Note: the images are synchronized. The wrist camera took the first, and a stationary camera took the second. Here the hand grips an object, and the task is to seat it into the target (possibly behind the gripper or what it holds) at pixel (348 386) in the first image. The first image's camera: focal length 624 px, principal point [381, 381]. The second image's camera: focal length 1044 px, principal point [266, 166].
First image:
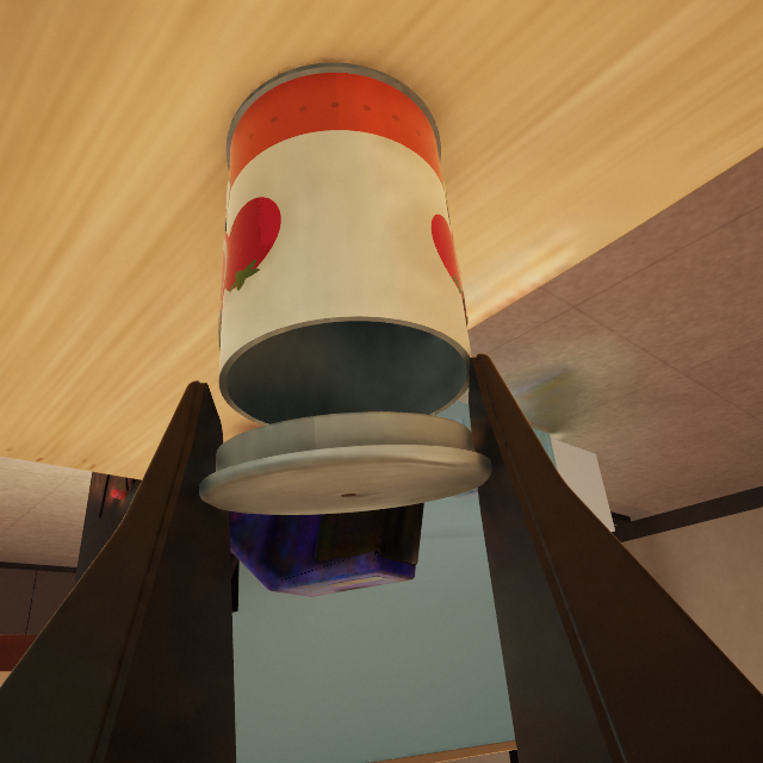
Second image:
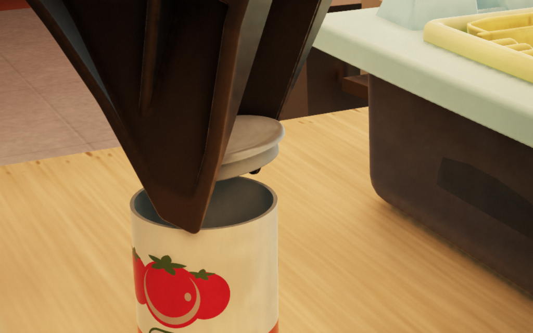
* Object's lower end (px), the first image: [346, 448]
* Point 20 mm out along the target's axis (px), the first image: [354, 496]
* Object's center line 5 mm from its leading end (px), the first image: [348, 479]
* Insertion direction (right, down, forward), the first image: [-0.08, -0.88, 0.46]
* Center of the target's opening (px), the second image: [203, 200]
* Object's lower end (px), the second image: [210, 160]
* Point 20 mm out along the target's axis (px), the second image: [201, 137]
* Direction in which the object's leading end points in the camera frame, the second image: [0.15, 0.94, 0.31]
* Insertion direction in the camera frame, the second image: [0.01, 0.94, 0.35]
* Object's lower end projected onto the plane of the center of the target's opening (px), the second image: [211, 199]
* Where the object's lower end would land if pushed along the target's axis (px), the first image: [342, 381]

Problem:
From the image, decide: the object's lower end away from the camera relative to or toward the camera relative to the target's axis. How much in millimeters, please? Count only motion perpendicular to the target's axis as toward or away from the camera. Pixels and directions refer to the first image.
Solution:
Toward, 2 mm

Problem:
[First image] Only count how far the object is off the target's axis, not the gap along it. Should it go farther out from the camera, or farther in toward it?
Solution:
Farther out from the camera, 2 mm.

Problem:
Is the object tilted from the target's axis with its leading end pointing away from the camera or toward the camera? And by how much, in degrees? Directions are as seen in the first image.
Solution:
Toward, 8 deg

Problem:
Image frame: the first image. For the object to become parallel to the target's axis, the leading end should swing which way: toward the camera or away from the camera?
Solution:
Away

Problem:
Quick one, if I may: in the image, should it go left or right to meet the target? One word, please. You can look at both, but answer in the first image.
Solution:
right

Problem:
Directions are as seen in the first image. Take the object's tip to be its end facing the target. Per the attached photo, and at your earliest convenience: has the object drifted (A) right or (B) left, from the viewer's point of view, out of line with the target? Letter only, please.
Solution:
B

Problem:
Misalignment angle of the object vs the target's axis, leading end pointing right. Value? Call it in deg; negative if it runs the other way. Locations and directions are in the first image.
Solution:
-1

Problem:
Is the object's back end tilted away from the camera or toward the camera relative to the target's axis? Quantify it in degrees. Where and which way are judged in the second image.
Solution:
Away, 3 deg

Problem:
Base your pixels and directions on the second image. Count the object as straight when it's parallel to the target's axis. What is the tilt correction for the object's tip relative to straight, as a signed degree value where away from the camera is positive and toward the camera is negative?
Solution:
+3°

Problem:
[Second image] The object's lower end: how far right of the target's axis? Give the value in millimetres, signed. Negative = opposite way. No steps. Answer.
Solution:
2

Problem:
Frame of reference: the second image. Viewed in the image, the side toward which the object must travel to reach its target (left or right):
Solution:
Left
